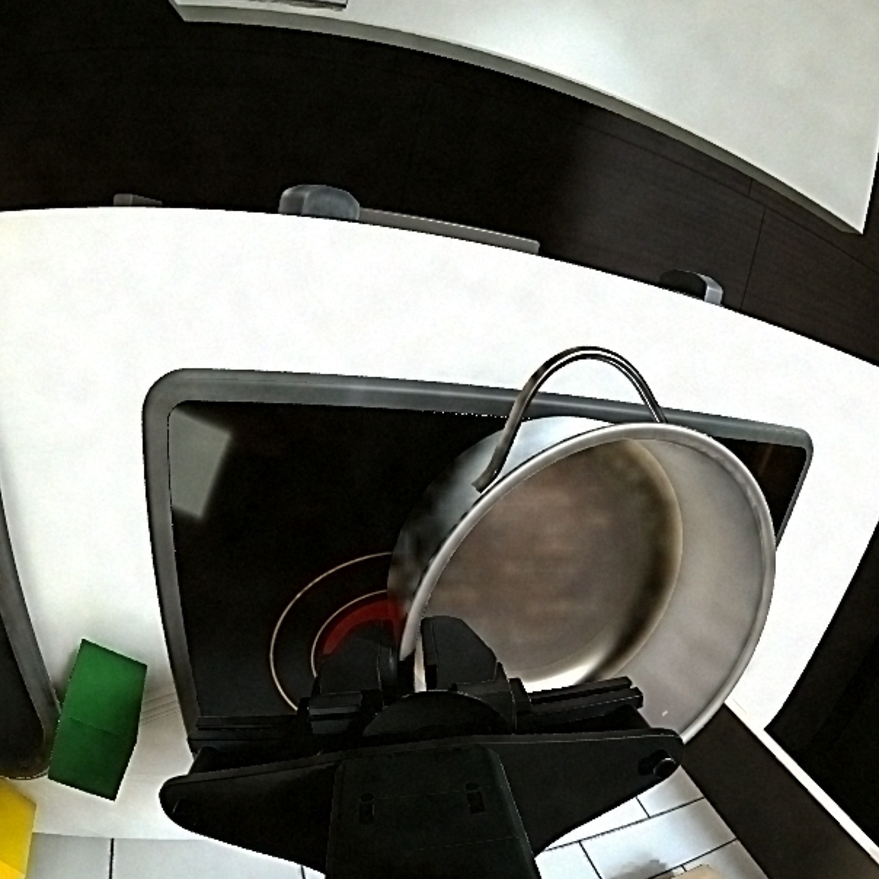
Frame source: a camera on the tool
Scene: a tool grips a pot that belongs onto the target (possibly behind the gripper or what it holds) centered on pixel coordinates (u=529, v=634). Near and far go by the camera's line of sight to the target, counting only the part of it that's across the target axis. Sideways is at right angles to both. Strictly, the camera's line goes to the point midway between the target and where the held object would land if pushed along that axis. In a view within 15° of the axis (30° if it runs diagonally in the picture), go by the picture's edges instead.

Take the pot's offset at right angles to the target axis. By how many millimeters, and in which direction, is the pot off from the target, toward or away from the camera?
36 mm toward the camera
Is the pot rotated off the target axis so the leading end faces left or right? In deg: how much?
Left, 4.6°
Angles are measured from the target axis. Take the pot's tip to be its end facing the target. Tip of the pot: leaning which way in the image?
Left
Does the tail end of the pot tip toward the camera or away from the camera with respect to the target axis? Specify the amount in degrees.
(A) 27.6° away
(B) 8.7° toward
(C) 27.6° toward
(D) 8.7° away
B
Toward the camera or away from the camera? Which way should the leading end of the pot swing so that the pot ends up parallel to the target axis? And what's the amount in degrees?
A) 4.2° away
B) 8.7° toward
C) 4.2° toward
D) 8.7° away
B
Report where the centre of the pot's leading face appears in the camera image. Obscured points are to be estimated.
(540, 570)
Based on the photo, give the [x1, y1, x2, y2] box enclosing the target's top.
[166, 395, 810, 800]
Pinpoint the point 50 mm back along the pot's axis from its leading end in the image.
(614, 640)
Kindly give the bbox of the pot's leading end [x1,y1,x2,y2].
[402, 432, 653, 687]
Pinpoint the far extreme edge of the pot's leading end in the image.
(596, 653)
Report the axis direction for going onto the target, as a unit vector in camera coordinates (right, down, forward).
[-0.39, -0.44, 0.81]
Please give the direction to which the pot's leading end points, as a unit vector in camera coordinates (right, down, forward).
[-0.38, -0.28, 0.88]
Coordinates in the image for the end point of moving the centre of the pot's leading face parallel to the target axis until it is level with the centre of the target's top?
(527, 554)
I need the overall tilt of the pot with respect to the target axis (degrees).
9.8°
